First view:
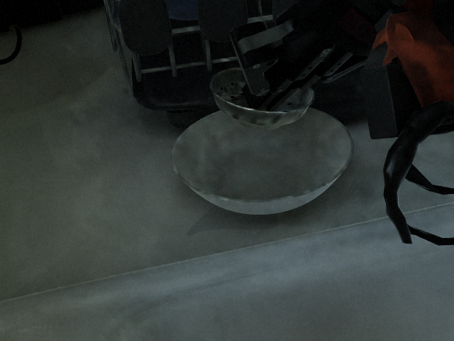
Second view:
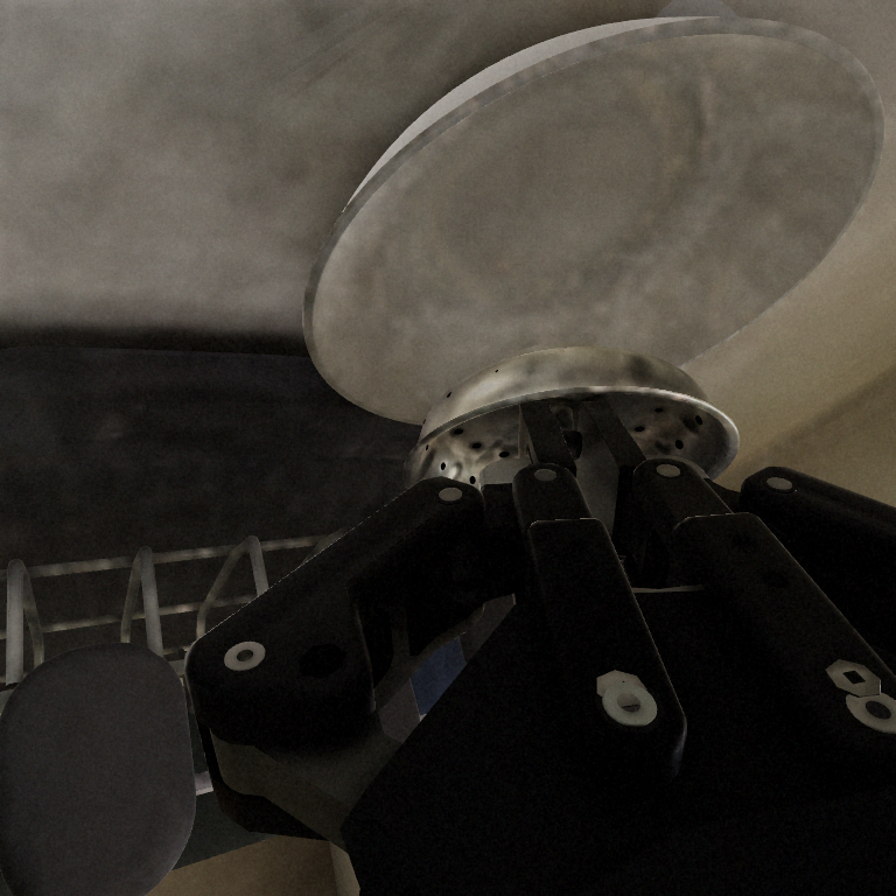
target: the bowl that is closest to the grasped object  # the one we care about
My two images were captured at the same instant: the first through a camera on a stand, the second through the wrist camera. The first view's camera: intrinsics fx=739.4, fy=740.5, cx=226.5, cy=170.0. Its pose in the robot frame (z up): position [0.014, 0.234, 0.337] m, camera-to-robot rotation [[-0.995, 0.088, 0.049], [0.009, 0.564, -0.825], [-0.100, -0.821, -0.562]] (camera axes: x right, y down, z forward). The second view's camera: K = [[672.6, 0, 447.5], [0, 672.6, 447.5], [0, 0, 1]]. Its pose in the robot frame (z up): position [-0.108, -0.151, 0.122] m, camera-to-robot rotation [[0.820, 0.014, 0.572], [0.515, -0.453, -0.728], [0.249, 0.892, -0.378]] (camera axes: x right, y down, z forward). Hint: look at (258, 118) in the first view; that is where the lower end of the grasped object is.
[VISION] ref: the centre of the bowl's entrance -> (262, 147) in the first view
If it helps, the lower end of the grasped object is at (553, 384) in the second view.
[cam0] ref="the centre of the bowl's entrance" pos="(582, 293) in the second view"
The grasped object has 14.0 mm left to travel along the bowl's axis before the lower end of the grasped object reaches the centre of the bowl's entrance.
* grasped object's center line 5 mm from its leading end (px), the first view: (258, 112)
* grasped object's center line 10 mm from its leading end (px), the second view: (557, 417)
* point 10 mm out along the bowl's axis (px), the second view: (595, 327)
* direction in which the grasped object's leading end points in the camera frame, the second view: [-0.04, -0.90, 0.44]
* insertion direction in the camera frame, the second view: [-0.25, -0.89, 0.38]
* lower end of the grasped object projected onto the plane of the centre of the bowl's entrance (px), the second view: (537, 339)
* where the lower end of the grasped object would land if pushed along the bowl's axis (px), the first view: (259, 134)
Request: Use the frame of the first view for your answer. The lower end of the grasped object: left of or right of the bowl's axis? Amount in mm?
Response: 1.2 mm left
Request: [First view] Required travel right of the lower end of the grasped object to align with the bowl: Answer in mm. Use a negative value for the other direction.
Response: 1.2
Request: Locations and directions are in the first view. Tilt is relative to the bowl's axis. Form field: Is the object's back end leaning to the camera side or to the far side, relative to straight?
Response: The back end leans 4.0° to the far side.
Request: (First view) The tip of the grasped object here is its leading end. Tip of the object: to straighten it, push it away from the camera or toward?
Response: Away
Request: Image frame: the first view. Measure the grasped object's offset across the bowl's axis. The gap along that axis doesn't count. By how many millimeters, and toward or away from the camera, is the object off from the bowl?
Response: 19.6 mm away from the camera.
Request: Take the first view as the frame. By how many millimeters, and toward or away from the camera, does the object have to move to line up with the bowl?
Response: 19.6 mm toward the camera.
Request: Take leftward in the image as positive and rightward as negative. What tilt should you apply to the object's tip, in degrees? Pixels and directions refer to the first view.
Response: -12.0°
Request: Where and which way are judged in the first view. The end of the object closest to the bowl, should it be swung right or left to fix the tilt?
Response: It should be swung right.
